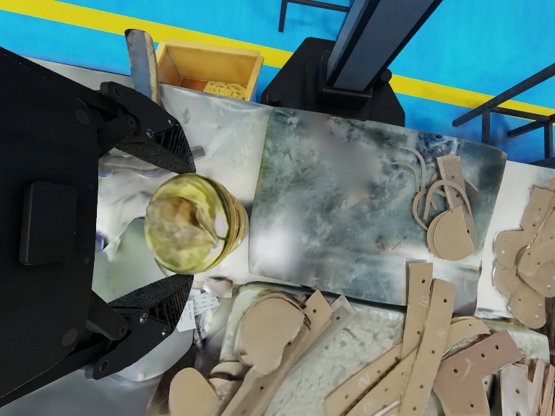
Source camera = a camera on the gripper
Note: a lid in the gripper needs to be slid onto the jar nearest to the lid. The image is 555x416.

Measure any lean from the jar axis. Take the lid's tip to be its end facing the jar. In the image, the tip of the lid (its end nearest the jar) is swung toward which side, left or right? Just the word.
right
